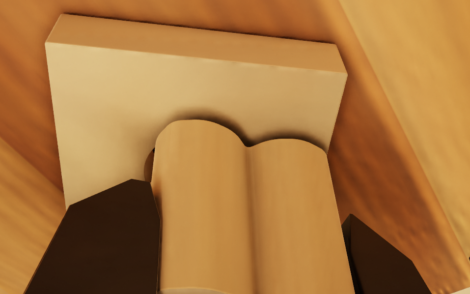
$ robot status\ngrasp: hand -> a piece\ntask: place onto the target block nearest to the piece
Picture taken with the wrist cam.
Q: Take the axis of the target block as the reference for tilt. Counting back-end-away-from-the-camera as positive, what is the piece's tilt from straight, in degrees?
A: 7.8 degrees
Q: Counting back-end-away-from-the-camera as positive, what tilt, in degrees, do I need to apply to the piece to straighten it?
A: -7.8 degrees
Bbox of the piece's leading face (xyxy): [134, 111, 338, 236]
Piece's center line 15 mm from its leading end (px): (232, 264)
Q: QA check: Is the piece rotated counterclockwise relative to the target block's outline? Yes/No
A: No
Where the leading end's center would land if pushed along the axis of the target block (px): (230, 173)
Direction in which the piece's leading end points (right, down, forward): [-0.04, -0.71, 0.70]
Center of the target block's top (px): (194, 174)
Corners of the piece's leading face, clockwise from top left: (164, 111), (338, 146), (280, 236), (134, 214)
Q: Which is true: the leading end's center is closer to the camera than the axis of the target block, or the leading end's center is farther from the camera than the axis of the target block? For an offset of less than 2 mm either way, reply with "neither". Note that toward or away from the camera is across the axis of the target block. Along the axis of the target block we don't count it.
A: neither
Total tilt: 7.8°
